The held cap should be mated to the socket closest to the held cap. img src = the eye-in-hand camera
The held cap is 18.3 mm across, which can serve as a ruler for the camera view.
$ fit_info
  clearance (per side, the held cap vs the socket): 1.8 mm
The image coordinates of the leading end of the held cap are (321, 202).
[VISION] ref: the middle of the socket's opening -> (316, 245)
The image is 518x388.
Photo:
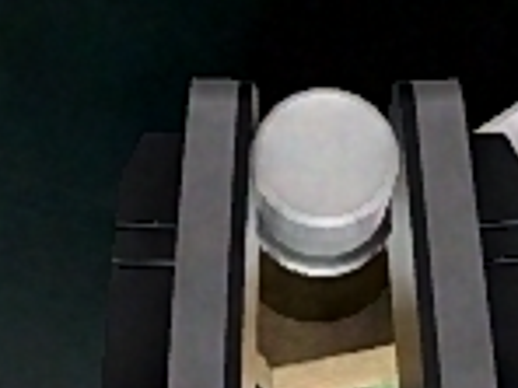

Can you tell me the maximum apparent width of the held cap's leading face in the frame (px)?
153

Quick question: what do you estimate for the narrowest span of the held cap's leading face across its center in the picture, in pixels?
145

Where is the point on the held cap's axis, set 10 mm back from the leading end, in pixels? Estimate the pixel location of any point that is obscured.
(323, 179)

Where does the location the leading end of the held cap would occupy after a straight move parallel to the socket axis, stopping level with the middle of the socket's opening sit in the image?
(319, 242)

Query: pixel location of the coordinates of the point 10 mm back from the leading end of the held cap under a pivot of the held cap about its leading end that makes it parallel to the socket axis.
(323, 168)

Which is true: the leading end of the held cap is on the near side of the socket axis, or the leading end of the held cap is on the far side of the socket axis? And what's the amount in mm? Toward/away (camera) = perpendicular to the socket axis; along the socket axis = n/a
0 mm

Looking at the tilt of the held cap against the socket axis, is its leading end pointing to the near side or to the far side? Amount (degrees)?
7.6 degrees to the far side

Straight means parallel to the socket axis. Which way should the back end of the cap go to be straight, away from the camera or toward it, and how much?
Away from the camera, 7.6 degrees.
